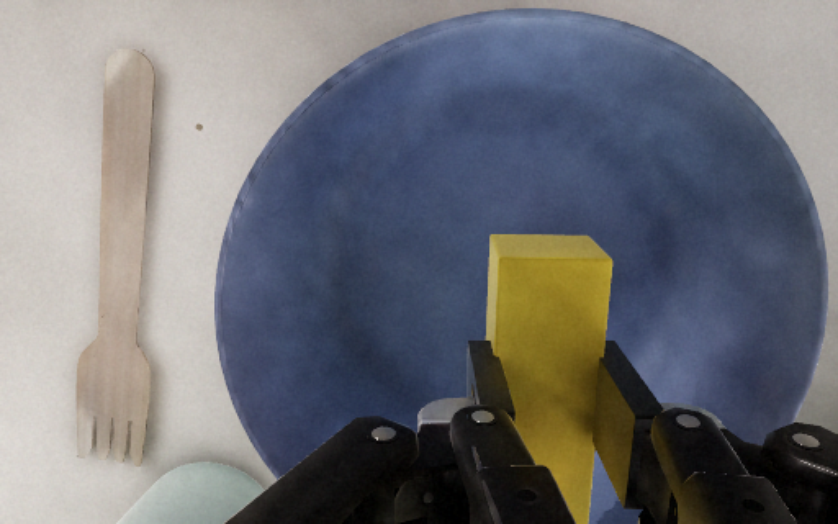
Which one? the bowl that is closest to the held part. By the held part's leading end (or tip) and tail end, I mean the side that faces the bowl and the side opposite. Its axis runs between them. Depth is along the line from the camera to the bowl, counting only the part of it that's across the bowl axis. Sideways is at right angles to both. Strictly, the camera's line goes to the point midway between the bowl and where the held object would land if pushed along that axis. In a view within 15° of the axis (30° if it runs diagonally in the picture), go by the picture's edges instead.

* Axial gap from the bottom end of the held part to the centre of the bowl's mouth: 5.1 mm
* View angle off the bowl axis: 23°
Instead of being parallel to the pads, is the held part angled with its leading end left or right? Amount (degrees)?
1° right
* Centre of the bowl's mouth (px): (516, 331)
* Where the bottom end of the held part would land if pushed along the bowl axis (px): (528, 368)
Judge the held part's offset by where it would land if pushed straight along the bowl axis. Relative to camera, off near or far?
Far
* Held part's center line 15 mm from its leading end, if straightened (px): (540, 401)
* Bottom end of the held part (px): (530, 375)
